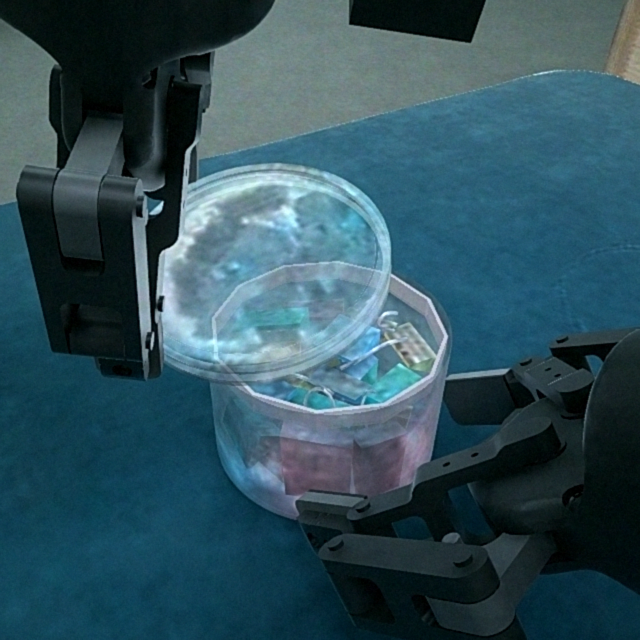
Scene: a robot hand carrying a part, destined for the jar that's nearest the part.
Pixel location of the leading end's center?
(259,273)

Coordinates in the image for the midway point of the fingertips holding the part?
(153,280)

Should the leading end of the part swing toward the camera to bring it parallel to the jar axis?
Yes

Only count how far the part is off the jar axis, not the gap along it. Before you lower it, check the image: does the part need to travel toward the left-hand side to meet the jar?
No

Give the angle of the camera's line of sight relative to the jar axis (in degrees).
51 deg

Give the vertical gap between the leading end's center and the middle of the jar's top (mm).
19.9 mm

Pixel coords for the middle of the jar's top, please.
(328,327)

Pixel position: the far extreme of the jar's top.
(324,261)

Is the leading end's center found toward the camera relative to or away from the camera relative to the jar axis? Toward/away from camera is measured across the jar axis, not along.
Away

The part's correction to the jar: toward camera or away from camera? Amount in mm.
Toward camera, 8.4 mm.

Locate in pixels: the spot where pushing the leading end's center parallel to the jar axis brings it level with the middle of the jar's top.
(261,314)

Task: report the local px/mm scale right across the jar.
2.5

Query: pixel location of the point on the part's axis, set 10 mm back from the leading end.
(255,256)

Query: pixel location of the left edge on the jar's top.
(210,327)

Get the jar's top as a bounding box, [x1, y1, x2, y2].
[211, 261, 445, 412]

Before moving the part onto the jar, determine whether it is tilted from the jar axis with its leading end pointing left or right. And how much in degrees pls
Right, 7 deg

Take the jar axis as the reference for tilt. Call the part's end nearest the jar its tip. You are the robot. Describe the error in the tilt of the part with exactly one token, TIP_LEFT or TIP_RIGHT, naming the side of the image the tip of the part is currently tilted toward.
TIP_RIGHT
